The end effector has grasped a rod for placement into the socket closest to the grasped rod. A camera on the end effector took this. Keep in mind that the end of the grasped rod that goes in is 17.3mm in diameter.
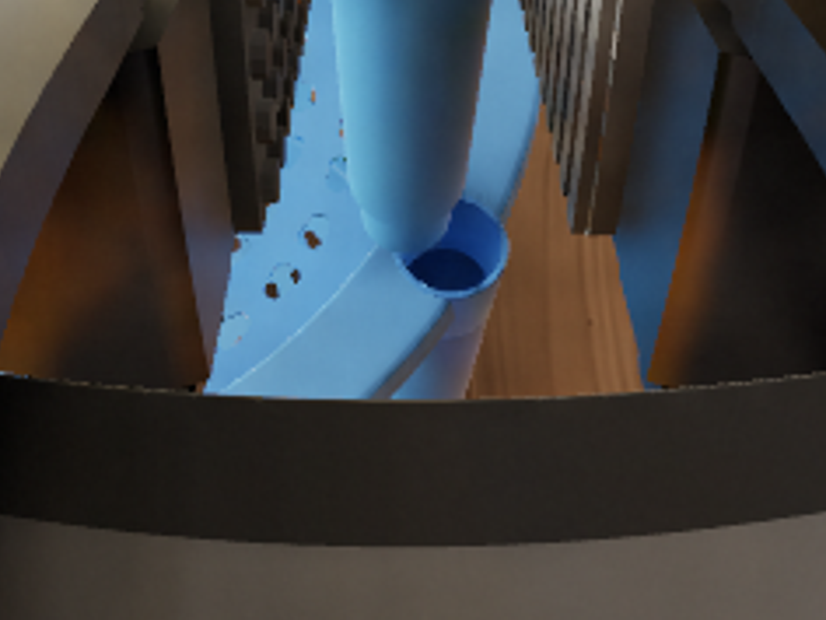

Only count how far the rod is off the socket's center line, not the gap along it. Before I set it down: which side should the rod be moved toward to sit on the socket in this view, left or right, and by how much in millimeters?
Right, 9.2 millimeters
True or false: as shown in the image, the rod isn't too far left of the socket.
False
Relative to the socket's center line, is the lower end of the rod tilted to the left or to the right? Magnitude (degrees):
0°
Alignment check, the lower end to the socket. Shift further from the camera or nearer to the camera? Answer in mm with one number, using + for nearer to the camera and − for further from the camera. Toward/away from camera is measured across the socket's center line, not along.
4.9
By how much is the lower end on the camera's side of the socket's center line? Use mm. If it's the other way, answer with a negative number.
-4.9
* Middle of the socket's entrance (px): x=450, y=244
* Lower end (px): x=406, y=214
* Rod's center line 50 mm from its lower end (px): x=409, y=83
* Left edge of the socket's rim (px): x=400, y=241
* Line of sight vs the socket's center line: 22°
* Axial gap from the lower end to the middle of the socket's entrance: 2.1 mm
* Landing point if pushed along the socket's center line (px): x=405, y=218
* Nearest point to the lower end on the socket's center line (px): x=451, y=240
